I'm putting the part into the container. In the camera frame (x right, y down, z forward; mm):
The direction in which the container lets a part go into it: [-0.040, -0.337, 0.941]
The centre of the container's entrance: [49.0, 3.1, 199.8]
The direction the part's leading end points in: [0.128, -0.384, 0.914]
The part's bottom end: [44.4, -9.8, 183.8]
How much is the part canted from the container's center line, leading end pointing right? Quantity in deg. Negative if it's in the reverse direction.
10
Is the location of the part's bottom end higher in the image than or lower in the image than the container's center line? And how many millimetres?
17.6 mm higher
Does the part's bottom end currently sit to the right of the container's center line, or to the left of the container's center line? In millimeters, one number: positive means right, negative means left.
-5.0
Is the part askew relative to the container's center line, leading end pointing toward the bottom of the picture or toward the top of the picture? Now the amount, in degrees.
3 degrees up
